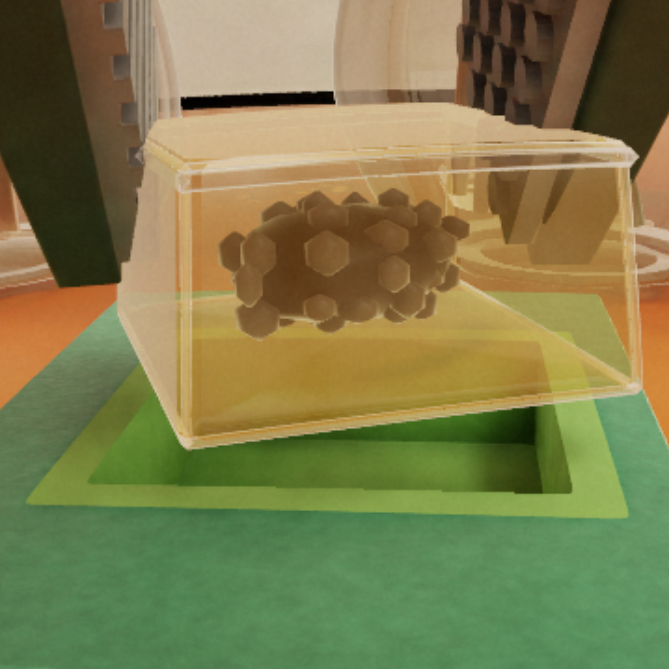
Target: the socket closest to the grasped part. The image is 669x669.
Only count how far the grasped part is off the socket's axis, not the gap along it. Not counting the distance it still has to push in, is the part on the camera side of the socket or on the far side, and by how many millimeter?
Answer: On the camera side, 1.5 mm.
